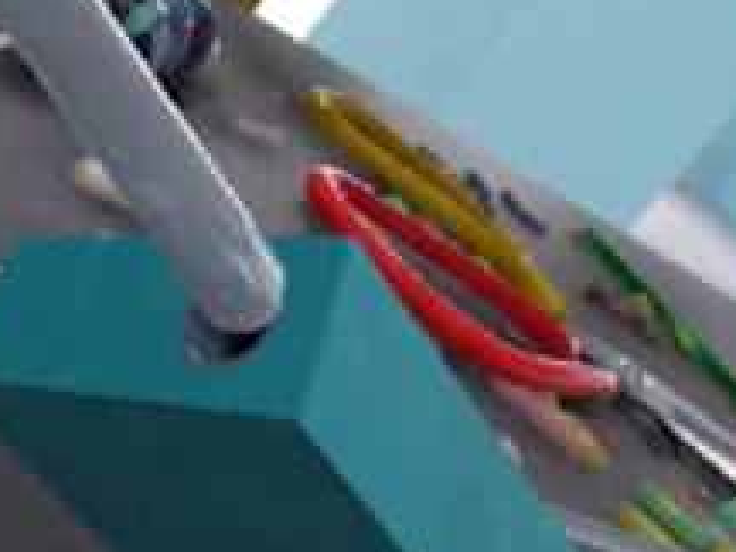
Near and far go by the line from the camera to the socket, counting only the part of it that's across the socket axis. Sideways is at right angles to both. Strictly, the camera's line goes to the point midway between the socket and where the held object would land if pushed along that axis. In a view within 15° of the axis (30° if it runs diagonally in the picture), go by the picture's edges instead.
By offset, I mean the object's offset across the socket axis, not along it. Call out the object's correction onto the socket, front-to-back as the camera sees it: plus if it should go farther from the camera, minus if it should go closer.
+3 mm
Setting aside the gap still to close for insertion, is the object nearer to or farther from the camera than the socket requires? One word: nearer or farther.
nearer
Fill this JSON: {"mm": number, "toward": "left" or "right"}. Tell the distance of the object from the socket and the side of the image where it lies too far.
{"mm": 2, "toward": "right"}
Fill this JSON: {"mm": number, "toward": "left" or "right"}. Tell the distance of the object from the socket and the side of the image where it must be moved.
{"mm": 2, "toward": "left"}
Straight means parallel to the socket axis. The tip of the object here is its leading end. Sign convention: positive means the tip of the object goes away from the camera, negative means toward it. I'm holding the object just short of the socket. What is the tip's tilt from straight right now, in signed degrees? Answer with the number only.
-7
